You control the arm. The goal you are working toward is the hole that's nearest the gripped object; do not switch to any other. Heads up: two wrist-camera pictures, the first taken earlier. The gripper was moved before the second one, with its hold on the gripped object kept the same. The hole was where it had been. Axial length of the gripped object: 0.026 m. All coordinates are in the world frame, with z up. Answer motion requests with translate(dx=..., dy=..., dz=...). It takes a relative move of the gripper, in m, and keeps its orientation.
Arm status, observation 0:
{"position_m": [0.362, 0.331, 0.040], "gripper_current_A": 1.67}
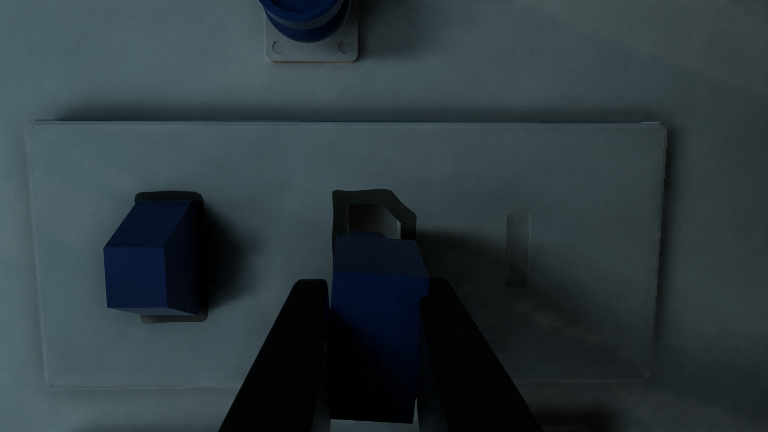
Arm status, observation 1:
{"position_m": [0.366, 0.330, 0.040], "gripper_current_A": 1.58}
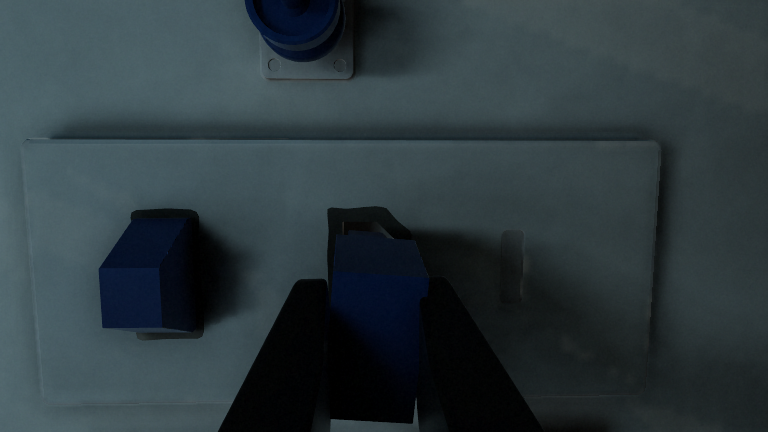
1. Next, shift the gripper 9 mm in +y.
translate(dx=0.000, dy=0.009, dz=0.000)

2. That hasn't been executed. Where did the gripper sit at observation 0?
[0.362, 0.331, 0.040]

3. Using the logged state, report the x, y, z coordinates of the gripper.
[0.366, 0.330, 0.040]
